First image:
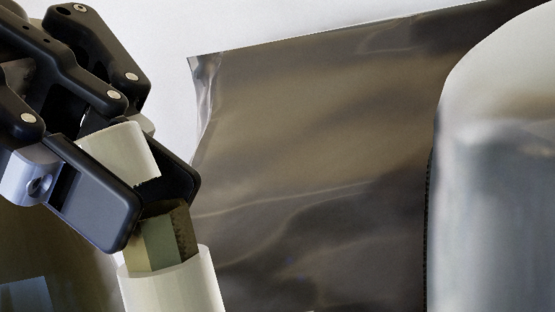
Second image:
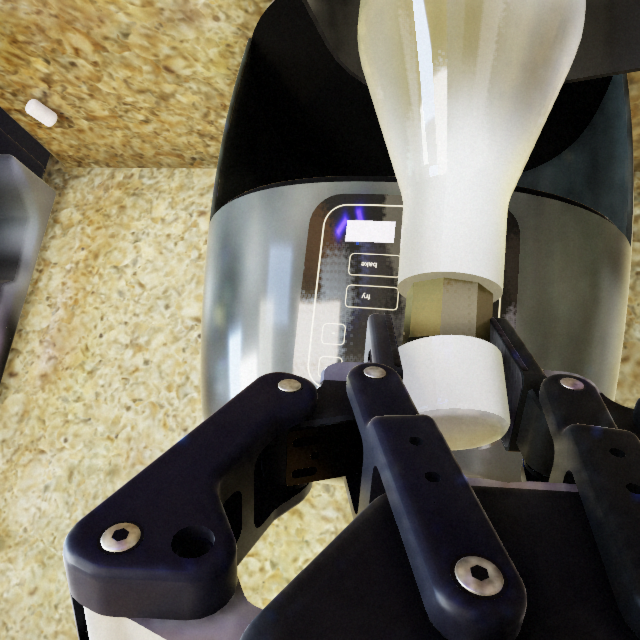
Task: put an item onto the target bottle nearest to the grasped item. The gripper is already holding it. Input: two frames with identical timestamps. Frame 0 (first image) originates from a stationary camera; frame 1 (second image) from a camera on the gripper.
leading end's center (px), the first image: (117, 193)
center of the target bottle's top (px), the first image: (149, 210)
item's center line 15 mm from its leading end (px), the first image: (99, 150)
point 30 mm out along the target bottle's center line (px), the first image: (126, 120)
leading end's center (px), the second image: (443, 363)
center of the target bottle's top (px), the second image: (445, 347)
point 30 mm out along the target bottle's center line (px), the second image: (438, 452)
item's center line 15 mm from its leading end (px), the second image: (447, 415)
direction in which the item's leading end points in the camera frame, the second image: [0.04, -0.85, 0.52]
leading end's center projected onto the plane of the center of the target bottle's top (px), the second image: (444, 338)
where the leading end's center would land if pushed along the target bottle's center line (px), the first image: (122, 214)
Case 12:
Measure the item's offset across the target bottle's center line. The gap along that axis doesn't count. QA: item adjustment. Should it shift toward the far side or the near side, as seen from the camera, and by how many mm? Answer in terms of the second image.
Far side, 9.4 mm
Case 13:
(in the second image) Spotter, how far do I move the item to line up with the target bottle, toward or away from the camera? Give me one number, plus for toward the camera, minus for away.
-9.4 mm
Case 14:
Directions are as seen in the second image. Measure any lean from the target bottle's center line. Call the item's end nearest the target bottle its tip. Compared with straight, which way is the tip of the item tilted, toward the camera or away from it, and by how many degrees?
Away from the camera, 13.4°
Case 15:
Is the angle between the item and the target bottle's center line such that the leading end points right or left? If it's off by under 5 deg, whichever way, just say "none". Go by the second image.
left
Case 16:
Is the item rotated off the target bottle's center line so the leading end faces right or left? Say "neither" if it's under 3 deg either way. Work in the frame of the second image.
left
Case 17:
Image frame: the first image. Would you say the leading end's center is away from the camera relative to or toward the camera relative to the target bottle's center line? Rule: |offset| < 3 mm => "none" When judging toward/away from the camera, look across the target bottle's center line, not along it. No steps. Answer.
away
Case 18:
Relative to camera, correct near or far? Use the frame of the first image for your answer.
Near
